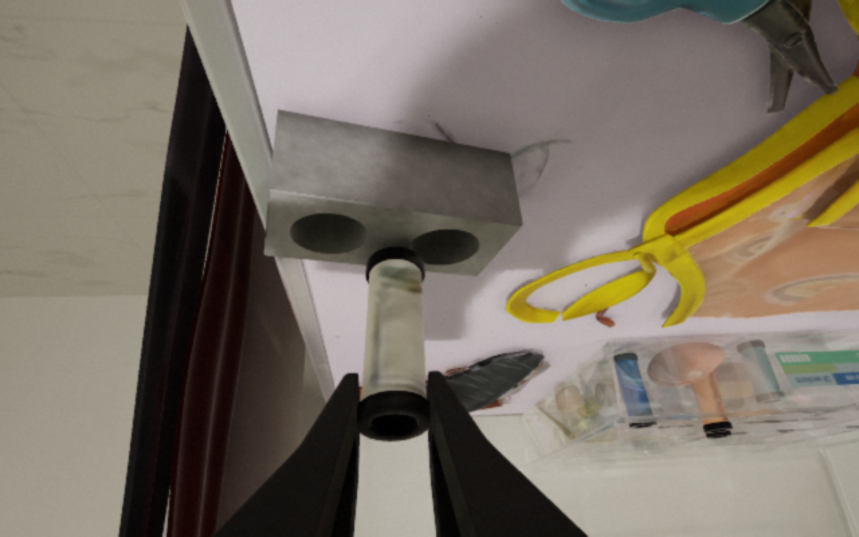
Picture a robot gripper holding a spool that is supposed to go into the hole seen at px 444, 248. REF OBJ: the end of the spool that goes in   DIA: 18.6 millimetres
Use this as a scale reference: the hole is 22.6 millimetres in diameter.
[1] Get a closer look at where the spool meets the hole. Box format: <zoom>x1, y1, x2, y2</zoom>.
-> <zoom>290, 150, 600, 460</zoom>
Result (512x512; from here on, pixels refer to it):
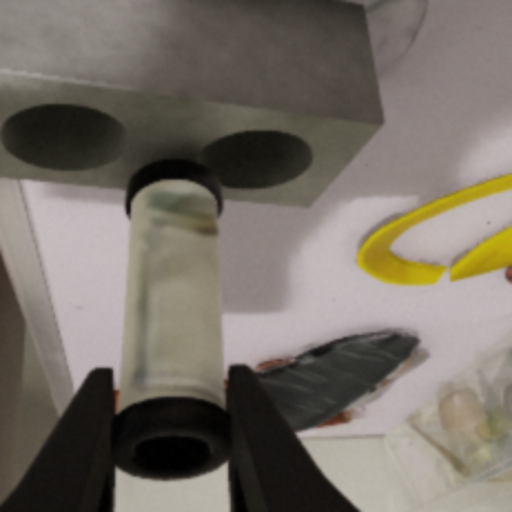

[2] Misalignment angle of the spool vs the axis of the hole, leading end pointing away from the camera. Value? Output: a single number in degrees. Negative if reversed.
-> 15

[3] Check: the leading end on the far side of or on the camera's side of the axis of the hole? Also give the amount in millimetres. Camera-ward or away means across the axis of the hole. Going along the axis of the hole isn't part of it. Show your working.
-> Leading end at (174, 191), hole at (254, 161)
Gap along the axis ≈ 3.9 mm
Pushed straight in, it lands at (173, 173)
Its miss has a component of 7.2 px away from the camera
Scale that way ≈ 2.57 px/mm
Offset = 7.2 / 2.57 = 2.8 mm
Final answer: 2.8 mm to the far side
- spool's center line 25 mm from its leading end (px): (177, 296)
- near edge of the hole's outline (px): (255, 129)
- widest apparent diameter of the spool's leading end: 96 px
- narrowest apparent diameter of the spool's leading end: 66 px
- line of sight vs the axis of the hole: 60°
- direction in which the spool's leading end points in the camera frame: [-0.07, -0.73, 0.68]
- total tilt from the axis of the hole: 15°
